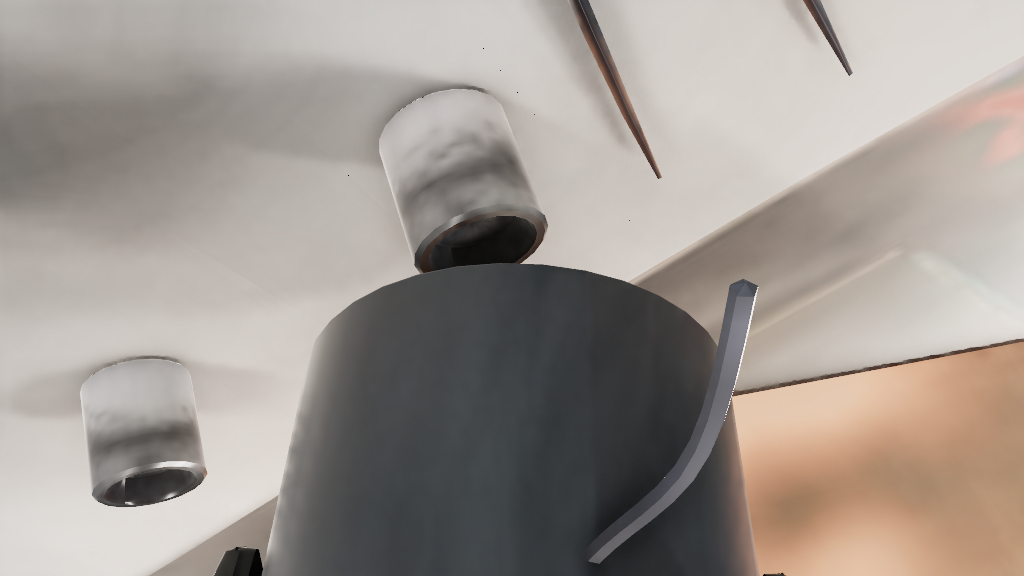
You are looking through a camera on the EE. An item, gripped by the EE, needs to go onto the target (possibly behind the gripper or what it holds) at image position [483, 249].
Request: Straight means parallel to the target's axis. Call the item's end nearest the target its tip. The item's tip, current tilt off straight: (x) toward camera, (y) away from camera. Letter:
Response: y
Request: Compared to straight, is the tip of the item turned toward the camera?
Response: No
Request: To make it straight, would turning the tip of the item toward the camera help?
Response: Yes
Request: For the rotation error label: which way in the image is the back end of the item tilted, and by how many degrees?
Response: Left, 17°
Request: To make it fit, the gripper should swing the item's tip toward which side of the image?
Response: Left
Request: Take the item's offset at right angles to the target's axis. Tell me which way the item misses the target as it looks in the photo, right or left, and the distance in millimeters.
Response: Left, 1.9 millimeters
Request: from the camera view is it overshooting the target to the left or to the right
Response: to the left
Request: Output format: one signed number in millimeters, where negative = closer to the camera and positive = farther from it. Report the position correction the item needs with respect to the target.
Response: -7.1
